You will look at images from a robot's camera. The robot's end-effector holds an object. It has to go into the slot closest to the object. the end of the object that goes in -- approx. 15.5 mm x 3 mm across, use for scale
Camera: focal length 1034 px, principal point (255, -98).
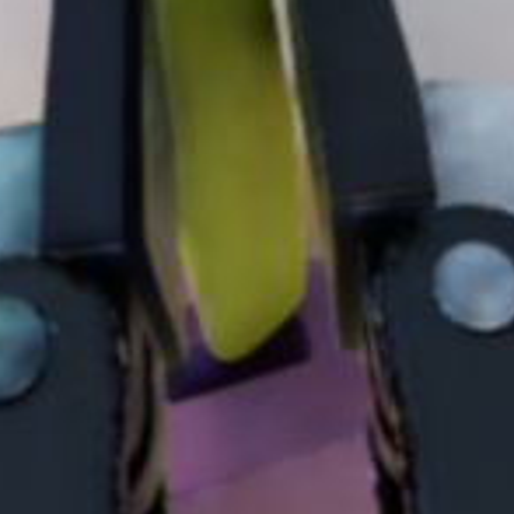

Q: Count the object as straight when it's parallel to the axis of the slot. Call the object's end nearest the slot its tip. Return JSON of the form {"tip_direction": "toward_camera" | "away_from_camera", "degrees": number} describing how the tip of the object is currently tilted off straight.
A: {"tip_direction": "toward_camera", "degrees": 3}
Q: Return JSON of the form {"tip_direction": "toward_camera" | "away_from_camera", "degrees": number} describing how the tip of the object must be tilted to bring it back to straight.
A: {"tip_direction": "away_from_camera", "degrees": 3}
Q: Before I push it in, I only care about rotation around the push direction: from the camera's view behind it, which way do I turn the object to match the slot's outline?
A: Clockwise
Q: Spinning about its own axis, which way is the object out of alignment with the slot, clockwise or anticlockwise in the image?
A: It's out anticlockwise.
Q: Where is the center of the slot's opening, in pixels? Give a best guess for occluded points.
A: (234, 357)
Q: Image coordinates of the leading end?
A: (260, 331)
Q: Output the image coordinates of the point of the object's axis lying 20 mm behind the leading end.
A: (244, 222)
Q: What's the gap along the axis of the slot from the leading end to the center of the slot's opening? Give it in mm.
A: 6 mm
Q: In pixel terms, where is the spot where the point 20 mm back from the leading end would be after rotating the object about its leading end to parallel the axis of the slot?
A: (243, 231)
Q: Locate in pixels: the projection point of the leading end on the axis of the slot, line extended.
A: (229, 333)
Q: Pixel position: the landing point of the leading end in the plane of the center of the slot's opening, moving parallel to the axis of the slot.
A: (264, 356)
